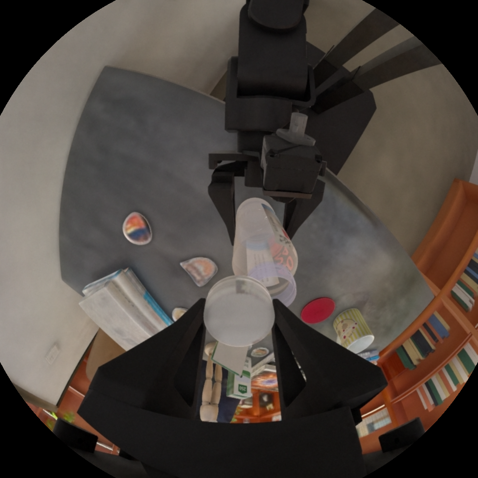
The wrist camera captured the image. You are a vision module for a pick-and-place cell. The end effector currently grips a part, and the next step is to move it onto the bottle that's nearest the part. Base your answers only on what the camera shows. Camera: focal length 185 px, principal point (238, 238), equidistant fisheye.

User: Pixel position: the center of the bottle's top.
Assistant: (271, 296)

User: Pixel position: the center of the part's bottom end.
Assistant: (238, 305)

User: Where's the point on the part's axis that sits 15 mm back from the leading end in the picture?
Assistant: (239, 316)

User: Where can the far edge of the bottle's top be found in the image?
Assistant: (272, 313)

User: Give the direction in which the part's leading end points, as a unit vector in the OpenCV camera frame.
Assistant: [-0.01, -0.11, 0.99]

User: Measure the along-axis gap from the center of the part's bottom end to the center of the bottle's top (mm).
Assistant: 8.0 mm

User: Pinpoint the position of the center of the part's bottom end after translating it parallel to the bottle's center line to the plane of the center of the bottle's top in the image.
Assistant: (239, 296)

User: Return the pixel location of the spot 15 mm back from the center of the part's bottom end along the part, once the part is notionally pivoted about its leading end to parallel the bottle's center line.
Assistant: (238, 322)

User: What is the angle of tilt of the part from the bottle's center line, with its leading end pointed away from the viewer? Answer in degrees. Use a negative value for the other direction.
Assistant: 17

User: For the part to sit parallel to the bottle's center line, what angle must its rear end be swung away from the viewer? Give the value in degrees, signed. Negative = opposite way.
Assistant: 17

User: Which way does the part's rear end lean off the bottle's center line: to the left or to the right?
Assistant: Right
